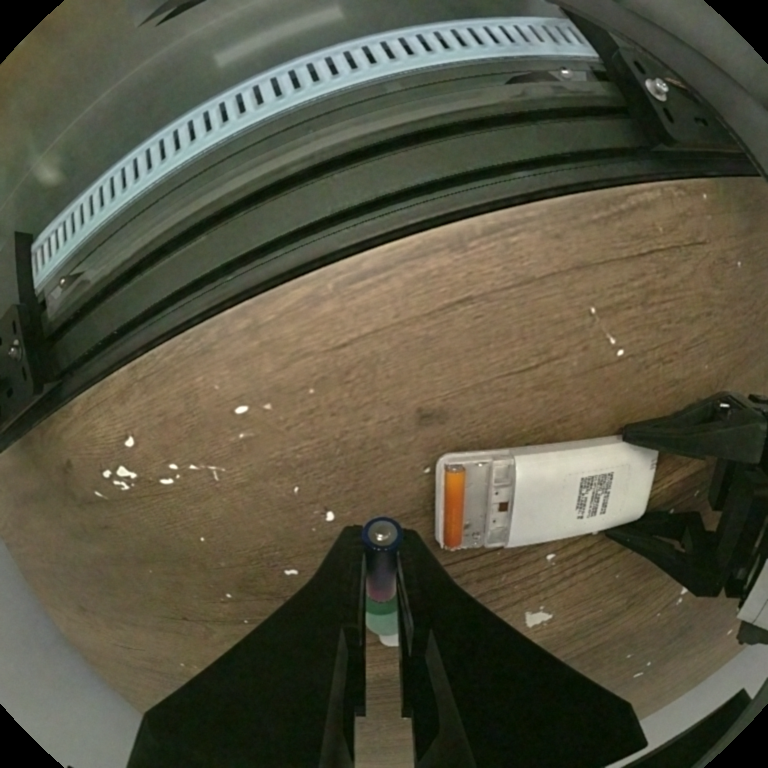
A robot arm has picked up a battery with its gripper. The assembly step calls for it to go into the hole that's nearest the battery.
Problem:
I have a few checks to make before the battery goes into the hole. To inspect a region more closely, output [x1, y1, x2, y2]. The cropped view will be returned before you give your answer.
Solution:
[330, 510, 490, 670]
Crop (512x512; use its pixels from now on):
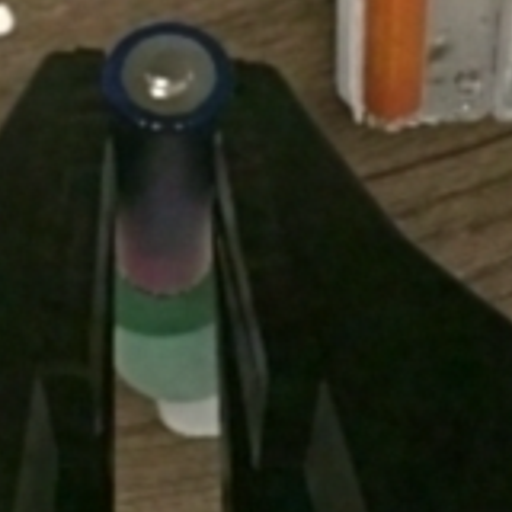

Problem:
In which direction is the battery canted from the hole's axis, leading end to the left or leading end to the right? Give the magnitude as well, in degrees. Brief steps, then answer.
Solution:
Leading end at (164, 254)
30 mm back along its center line: (167, 144)
If it were straight, that would be at (136, 135)
The difference has a component of 27.6 px to the right
At about 11.41 px/mm, that's 27.6 / 11.41 = 2.4 mm
Its tail end leans asin(2.4 / 30) = 5° that way, so its leading end points to the left
Final answer: left, 5°

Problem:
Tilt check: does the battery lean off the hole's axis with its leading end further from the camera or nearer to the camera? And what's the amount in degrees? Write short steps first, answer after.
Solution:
If it were straight, the battery would be seen about 22° from end-on
It's seen about 19° from end-on
Its tail end leans 22 - 19 = 3° nearer to the camera, so its leading end points further from the camera
Final answer: further, 3°

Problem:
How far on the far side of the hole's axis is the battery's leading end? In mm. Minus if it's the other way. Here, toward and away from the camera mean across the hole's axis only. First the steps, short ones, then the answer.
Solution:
Leading end at (164, 254), hole at (164, 255)
Gap along the axis ≈ 19.2 mm
Pushed straight in, it lands at (177, 306)
Its miss has a component of 52.3 px nearer to the camera
Scale that way ≈ 7.05 px/mm
Offset = 52.3 / 7.05 = 7.4 mm
Final answer: -7.4
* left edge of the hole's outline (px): (119, 264)
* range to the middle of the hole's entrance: 14.8 cm
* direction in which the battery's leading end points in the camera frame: [-0.01, 0.80, 0.60]
